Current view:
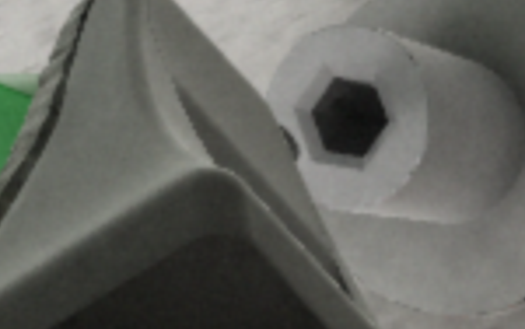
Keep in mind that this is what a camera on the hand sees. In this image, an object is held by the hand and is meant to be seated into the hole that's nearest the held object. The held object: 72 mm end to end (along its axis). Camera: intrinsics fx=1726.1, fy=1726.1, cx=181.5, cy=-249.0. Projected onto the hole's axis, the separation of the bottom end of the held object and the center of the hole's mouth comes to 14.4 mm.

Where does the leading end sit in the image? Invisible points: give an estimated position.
(287, 151)

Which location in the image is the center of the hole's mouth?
(344, 115)

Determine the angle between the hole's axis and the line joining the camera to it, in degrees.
25 degrees

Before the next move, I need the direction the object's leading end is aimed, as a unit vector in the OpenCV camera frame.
[0.37, 0.17, 0.91]

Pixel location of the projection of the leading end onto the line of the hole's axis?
(290, 102)

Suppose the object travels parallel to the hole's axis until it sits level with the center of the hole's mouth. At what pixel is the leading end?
(341, 160)

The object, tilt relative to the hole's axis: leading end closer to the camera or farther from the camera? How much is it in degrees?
Unclear from this view: probably between 2 degrees farther and 35 degrees farther. A closer look or another angle would help.

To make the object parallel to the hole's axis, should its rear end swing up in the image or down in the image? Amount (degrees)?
Unclear from this view: probably between 23 degrees up and 9 degrees down. A closer look or another angle would help.

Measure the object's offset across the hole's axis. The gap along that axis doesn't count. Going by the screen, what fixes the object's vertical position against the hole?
Bring it higher

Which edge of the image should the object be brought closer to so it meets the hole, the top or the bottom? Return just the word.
top
